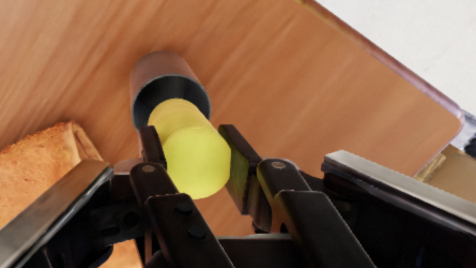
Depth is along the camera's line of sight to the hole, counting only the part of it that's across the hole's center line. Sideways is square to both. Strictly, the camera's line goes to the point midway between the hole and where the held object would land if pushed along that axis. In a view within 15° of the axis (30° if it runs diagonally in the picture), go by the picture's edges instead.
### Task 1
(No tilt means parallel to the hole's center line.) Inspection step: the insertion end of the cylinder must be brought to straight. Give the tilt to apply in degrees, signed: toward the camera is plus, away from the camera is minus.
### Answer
8°
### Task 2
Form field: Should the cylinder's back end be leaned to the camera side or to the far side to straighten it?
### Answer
The back end should be leaned 8° to the far side.
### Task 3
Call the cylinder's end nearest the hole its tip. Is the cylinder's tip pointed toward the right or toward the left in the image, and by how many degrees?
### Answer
Toward the left, 2°
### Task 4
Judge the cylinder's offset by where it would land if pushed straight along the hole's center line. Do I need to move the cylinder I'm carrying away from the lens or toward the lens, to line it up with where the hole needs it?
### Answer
I need to move it toward the lens.
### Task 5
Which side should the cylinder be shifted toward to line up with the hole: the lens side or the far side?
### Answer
the lens side
